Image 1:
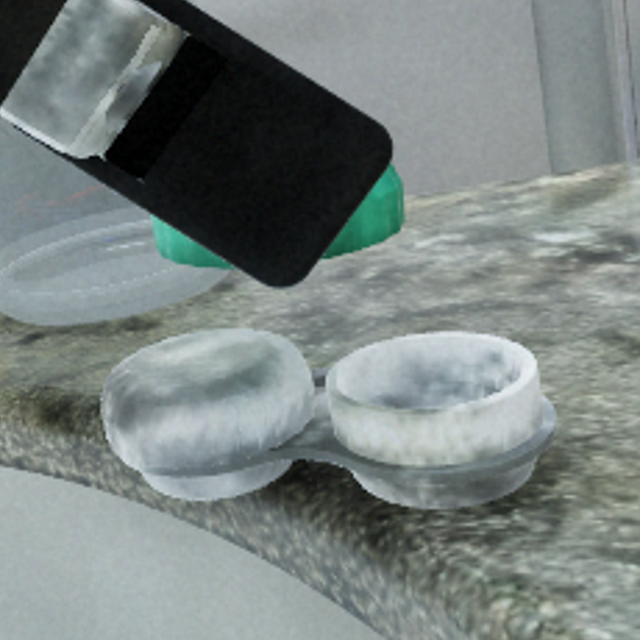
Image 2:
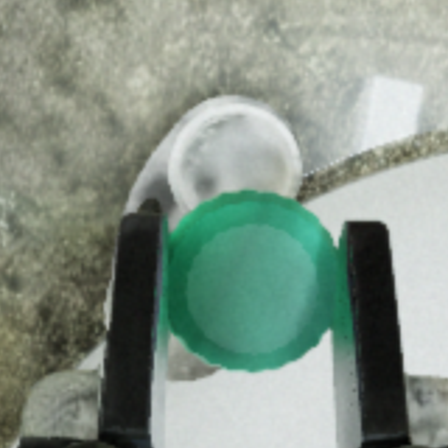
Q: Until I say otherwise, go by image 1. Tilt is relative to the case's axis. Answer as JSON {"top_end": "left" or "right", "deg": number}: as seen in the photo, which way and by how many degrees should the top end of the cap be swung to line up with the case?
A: {"top_end": "left", "deg": 3}

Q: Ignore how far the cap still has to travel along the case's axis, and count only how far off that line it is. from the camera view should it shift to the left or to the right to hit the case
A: to the right

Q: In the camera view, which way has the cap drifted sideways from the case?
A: To the left

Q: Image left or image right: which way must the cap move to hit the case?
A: Image right
